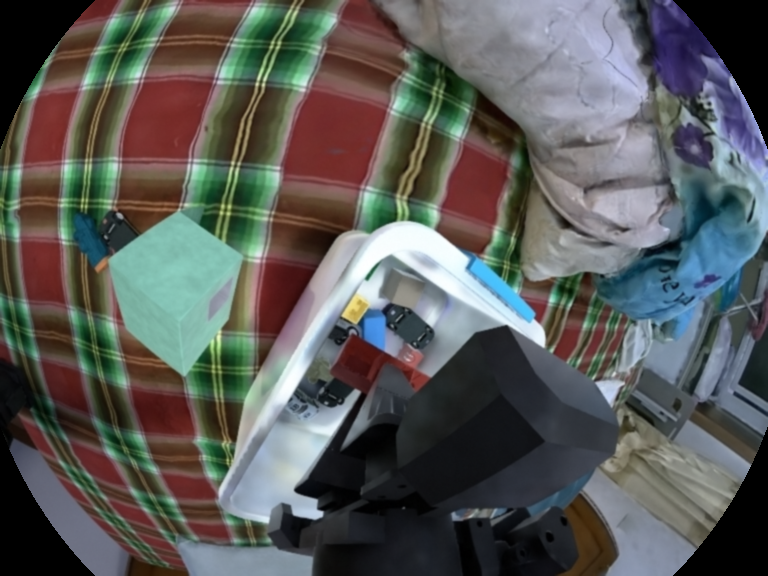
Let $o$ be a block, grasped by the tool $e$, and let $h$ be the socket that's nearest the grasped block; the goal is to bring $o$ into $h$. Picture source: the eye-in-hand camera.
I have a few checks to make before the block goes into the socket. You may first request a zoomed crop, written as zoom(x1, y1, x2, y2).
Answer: zoom(170, 160, 450, 440)
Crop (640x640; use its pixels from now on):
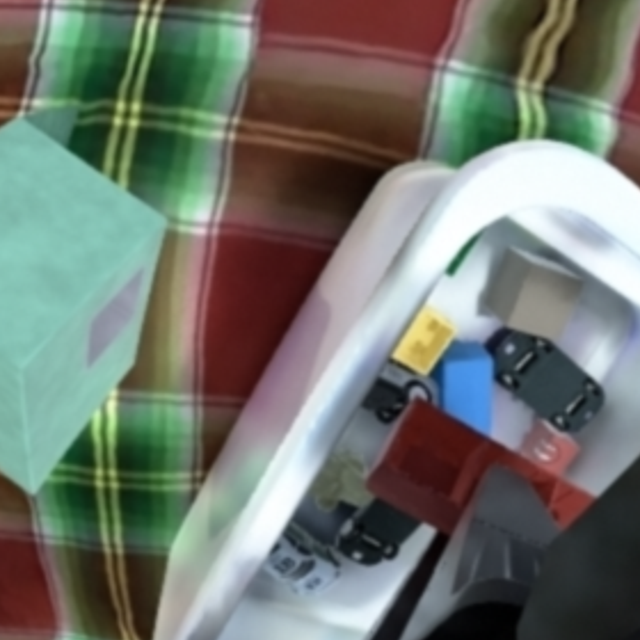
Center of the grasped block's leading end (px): (386, 442)
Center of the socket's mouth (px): (114, 318)
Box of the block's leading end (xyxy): [357, 393, 416, 488]
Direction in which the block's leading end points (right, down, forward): [-0.84, -0.53, -0.10]
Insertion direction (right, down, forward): [-0.83, -0.52, -0.18]
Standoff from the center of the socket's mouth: 77.0 mm
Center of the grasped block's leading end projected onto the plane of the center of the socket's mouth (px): (134, 285)

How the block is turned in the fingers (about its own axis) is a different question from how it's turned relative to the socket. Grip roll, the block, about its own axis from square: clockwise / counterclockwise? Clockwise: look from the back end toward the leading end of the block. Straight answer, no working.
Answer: Counterclockwise

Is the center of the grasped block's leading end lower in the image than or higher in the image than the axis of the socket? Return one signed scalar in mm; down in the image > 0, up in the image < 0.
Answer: -10.1

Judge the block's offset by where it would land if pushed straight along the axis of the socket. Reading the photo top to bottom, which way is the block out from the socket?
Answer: Toward the top

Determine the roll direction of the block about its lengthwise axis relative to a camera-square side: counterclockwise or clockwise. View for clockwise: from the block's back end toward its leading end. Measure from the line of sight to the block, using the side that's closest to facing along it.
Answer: Clockwise

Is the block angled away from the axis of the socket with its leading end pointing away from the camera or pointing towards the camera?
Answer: Away
